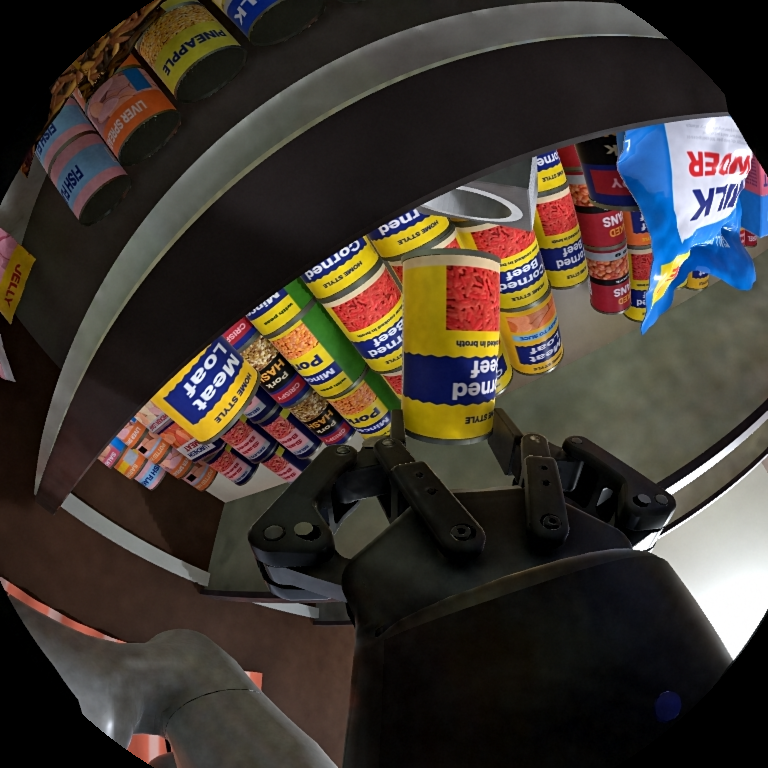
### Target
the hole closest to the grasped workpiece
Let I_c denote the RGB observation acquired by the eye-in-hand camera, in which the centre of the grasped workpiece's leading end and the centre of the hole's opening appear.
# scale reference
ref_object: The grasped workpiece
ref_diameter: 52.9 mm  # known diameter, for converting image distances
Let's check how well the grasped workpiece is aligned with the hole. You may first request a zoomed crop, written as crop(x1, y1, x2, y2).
crop(290, 90, 680, 480)
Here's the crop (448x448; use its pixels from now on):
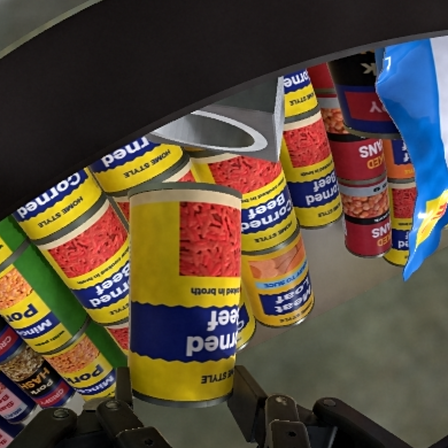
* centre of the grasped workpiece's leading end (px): (185, 194)
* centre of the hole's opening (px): (197, 131)
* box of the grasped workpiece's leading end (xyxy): [128, 181, 242, 204]
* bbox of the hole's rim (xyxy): [140, 111, 254, 147]
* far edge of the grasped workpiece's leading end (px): (184, 204)
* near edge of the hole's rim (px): (200, 115)
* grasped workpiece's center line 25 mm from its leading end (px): (185, 247)
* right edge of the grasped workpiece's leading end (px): (241, 197)
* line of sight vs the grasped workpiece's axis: 78.6°
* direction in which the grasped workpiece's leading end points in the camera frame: [0.00, -0.98, -0.21]
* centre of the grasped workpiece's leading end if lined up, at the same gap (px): (186, 194)
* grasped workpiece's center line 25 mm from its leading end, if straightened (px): (175, 246)
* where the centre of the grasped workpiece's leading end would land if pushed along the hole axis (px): (196, 131)
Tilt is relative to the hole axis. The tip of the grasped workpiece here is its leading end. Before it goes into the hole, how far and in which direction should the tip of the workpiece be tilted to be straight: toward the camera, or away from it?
7.2° toward the camera
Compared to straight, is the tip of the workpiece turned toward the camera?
No
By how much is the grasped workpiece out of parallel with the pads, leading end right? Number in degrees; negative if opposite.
+0.6
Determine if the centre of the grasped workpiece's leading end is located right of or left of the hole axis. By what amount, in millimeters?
0.5 mm left
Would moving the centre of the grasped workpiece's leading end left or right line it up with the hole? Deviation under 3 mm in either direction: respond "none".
none
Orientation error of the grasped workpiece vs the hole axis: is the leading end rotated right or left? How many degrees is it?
10.5° left
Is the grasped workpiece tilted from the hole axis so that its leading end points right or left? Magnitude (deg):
10.5° left
